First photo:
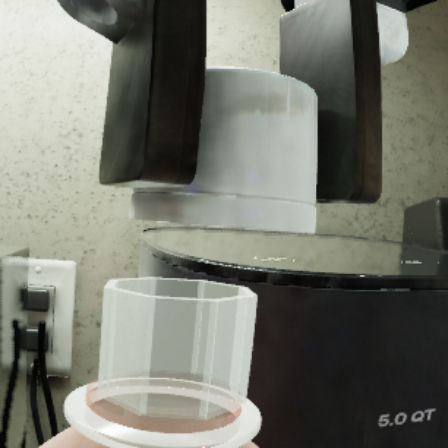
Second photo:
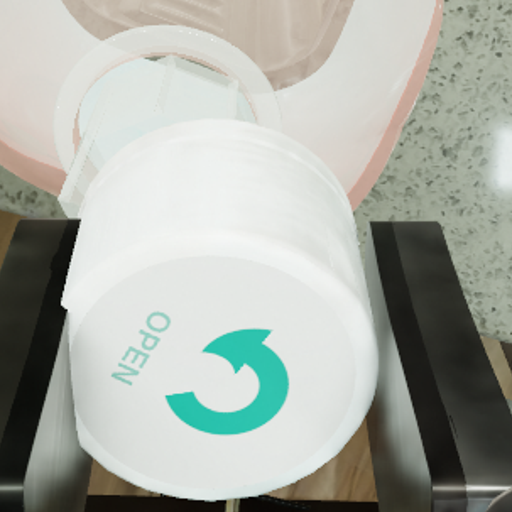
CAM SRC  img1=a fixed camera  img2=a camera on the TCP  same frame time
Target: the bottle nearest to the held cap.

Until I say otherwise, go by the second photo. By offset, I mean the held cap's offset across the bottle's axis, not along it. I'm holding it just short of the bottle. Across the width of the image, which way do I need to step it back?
To the left.
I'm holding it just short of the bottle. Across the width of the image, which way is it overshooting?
To the right.
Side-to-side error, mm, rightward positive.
7 mm
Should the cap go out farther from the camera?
Yes
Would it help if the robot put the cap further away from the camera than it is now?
Yes
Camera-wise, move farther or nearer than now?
Farther
